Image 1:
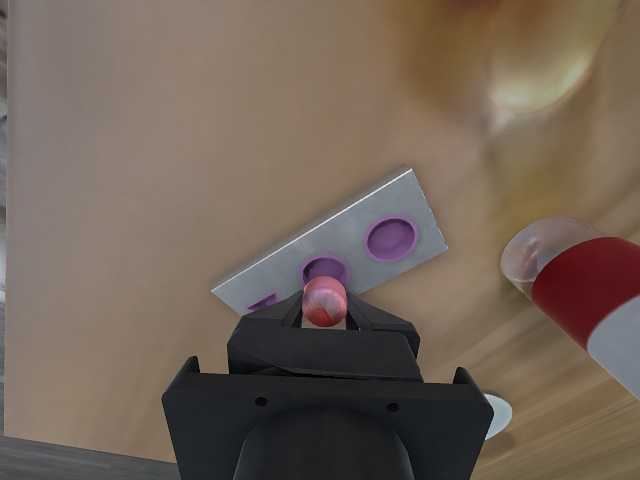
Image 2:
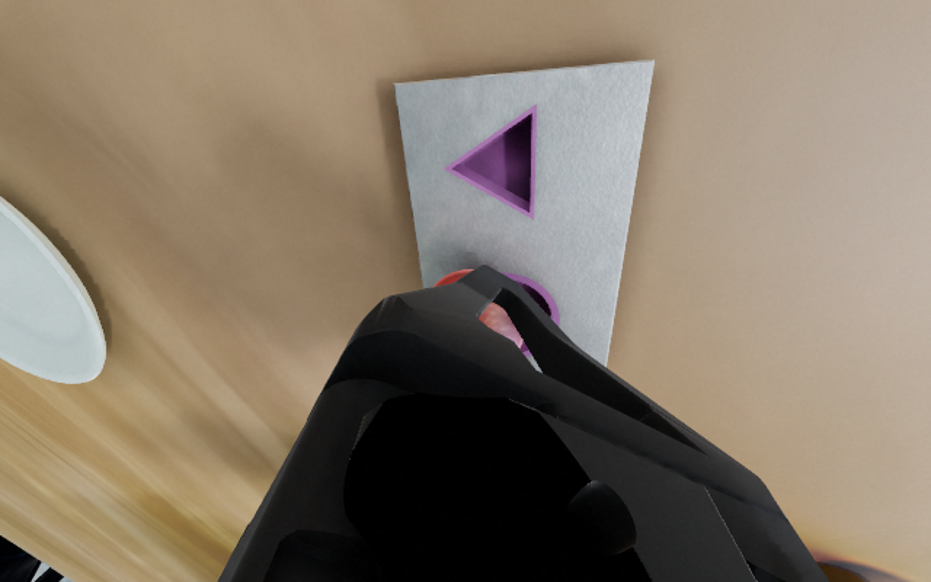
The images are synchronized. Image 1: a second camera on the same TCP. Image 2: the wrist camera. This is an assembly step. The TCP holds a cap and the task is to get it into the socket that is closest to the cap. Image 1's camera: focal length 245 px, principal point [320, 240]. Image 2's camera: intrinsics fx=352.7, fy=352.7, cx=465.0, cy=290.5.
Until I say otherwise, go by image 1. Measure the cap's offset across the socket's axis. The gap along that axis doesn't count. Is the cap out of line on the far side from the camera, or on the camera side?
On the far side from the camera, 13.4 mm.

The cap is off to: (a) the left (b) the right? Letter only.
a

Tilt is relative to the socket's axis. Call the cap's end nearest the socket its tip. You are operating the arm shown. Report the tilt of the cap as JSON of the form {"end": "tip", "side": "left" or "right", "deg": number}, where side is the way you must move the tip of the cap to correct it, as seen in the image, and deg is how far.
{"end": "tip", "side": "left", "deg": 3}

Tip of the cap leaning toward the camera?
No
